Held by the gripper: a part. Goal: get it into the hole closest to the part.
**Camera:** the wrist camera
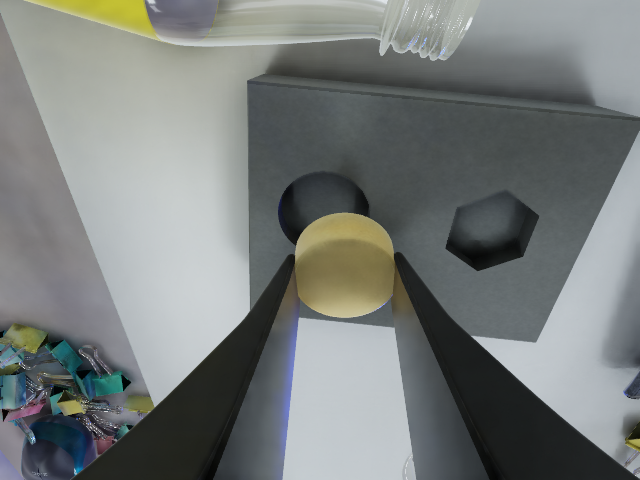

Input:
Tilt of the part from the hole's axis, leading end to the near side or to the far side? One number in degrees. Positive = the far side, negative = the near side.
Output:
-7
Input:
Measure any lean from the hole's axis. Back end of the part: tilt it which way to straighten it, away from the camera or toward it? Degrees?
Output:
Toward the camera, 7°
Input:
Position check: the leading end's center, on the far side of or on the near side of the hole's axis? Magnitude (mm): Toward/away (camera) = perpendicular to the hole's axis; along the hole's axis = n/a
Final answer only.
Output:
Far side, 5.5 mm
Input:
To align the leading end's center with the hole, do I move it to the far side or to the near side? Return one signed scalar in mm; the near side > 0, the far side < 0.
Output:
5.5
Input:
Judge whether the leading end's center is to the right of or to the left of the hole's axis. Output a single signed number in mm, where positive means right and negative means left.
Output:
8.0
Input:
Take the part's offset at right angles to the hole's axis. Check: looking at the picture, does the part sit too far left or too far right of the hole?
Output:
Too far right
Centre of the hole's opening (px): (323, 215)
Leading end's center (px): (344, 253)
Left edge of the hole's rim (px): (277, 212)
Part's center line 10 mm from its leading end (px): (344, 273)
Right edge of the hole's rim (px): (369, 218)
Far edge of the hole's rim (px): (321, 255)
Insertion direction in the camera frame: [0.06, -0.47, 0.88]
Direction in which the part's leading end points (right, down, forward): [0.04, -0.58, 0.82]
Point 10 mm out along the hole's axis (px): (321, 228)
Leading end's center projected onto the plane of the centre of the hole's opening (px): (344, 230)
